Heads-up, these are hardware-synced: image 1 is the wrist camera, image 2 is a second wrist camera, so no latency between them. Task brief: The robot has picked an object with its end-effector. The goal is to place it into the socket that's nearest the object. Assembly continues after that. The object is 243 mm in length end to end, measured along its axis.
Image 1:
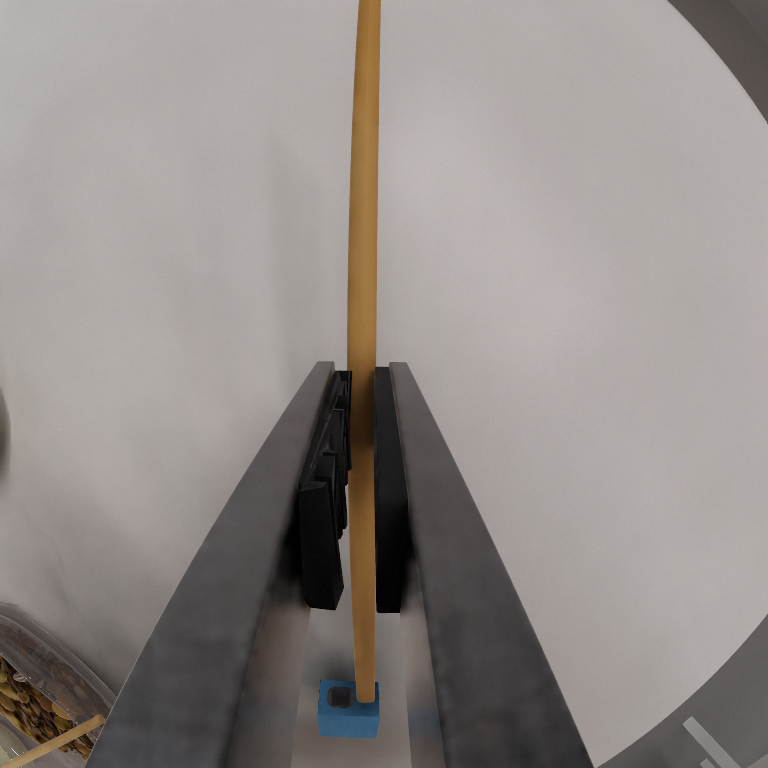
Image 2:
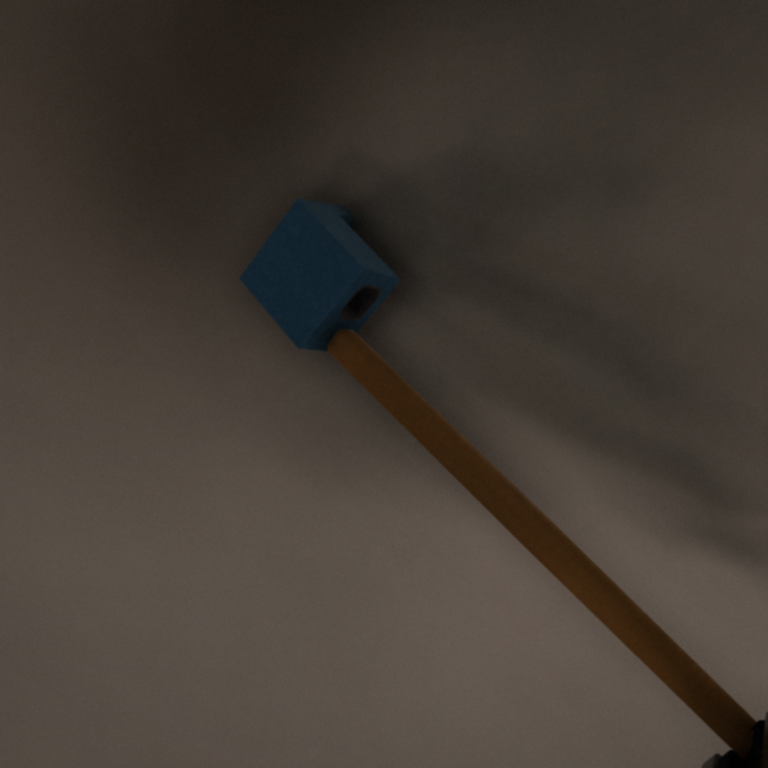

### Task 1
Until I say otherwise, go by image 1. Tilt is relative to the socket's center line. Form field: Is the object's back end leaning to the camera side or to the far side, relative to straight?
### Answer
The back end leans 2° to the far side.

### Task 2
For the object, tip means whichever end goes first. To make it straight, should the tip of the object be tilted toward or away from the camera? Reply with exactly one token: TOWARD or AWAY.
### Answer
AWAY

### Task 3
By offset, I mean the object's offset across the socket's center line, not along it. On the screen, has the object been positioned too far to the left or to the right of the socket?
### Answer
It has been positioned too far to the right.

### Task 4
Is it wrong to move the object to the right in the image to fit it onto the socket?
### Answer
Yes

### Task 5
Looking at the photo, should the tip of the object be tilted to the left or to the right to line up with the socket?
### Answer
To the left.

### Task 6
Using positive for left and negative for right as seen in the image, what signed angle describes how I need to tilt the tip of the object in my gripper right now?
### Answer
4°
